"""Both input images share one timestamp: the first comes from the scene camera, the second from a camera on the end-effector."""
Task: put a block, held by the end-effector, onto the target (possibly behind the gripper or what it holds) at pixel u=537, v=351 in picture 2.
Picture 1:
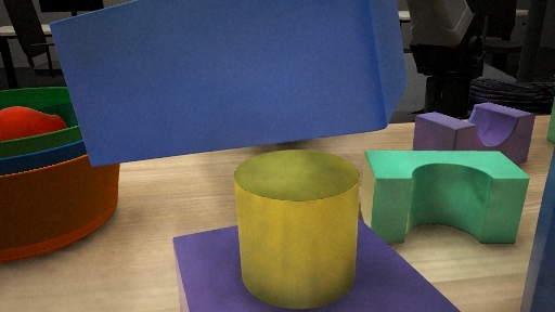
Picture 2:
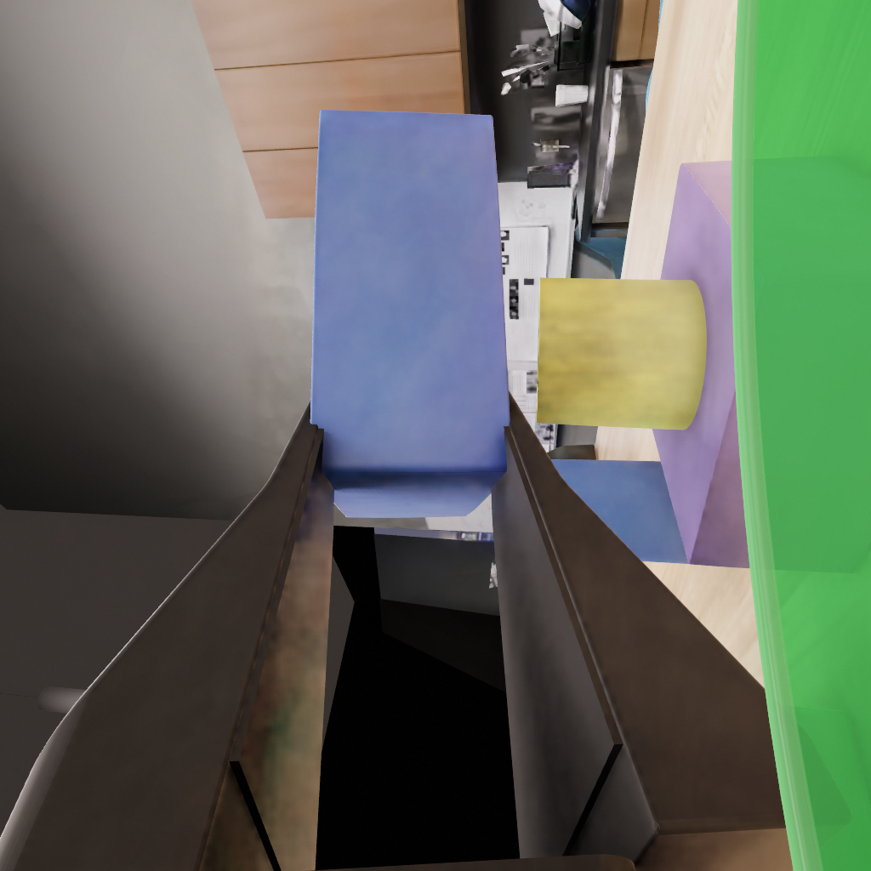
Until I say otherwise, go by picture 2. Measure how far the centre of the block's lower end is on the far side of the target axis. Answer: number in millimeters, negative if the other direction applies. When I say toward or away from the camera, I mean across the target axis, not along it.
-9.0
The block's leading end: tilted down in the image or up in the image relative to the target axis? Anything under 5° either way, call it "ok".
ok
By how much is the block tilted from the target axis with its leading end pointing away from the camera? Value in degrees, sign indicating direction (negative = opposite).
+13
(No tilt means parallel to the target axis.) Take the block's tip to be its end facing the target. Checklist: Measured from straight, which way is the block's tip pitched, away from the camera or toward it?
The tip is pitched 13° away from the camera.
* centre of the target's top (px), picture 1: (296, 171)
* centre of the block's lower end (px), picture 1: (273, 118)
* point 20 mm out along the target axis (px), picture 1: (296, 107)
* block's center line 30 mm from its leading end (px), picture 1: (253, 18)
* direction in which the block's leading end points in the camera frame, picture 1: [0.19, 0.96, 0.22]
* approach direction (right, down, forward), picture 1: [0.02, 0.93, 0.36]
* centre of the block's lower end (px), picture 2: (478, 351)
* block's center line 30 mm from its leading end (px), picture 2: (360, 351)
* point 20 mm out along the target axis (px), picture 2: (463, 352)
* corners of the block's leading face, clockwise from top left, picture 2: (494, 109), (515, 472), (467, 519), (458, 287)
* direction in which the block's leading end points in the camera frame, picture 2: [1.00, -0.01, 0.07]
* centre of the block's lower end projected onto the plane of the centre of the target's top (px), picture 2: (537, 350)
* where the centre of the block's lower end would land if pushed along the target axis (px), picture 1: (274, 164)
